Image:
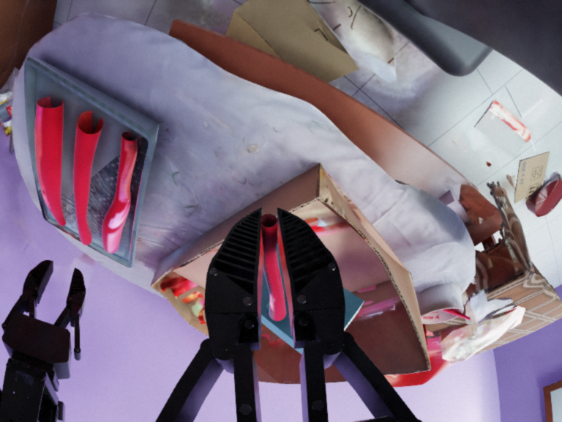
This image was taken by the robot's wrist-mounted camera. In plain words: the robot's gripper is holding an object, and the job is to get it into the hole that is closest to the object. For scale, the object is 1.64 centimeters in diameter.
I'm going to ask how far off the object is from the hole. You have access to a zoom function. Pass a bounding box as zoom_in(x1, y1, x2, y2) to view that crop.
zoom_in(220, 280, 320, 380)
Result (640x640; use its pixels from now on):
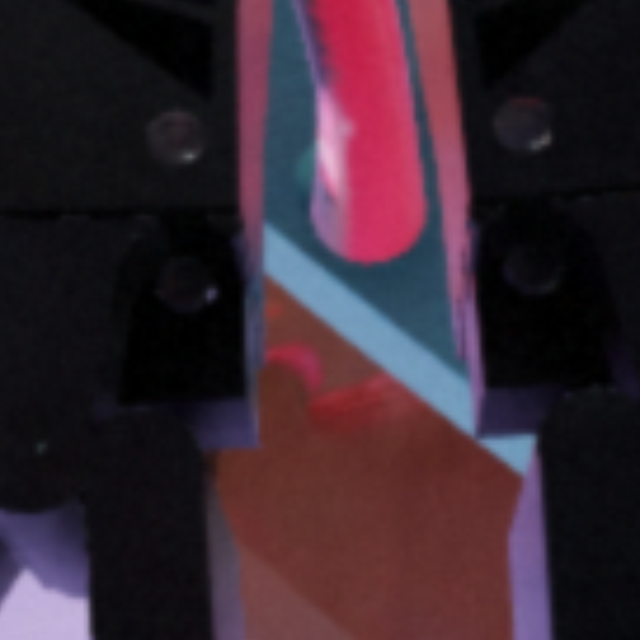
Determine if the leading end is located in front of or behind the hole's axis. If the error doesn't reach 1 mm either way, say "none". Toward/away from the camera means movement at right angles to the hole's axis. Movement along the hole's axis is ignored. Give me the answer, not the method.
in front
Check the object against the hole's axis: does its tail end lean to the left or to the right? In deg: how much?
0°
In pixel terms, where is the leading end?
(368,211)
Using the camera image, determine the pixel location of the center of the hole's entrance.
(354,181)
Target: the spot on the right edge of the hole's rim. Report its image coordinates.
(414,172)
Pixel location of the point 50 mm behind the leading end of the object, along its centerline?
(351,67)
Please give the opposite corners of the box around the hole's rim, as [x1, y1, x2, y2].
[294, 127, 414, 235]
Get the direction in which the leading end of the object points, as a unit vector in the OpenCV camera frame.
[0.03, 0.67, 0.74]
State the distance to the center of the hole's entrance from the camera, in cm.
27.2 cm
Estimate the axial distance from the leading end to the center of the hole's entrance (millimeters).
11 mm
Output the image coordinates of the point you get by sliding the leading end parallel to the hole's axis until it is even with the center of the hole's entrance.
(372,236)
